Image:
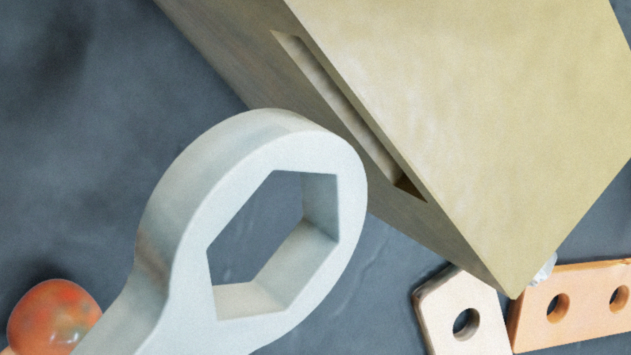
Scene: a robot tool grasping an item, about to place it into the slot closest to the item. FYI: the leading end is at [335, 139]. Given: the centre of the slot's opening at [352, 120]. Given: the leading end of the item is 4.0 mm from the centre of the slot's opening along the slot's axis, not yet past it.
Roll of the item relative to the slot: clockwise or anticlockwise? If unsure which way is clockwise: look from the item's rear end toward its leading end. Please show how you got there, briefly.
Across its leading end, its midline runs from [315, 128] to [356, 151]
Matched to the slot, that would run from [319, 133] to [352, 145]
So it's rolled about 18° clockwise
=> clockwise
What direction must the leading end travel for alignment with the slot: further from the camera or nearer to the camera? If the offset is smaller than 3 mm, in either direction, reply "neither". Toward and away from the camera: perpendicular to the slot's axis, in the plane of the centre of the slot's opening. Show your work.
Leading end at [335, 139], slot at [352, 120]
Gap along the axis ≈ 4.0 mm
Pushed straight in, it lands at [352, 121]
Its miss has a component of 0.8 px further from the camera
Scale that way ≈ 1.47 px/mm
Offset = 0.8 / 1.47 = 0.5 mm
=> neither
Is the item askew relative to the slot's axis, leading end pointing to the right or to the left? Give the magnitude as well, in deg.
left, 5 degrees
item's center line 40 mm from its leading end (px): [167, 347]
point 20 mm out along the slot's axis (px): [265, 212]
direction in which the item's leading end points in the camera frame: [0.61, -0.76, 0.22]
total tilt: 5 degrees
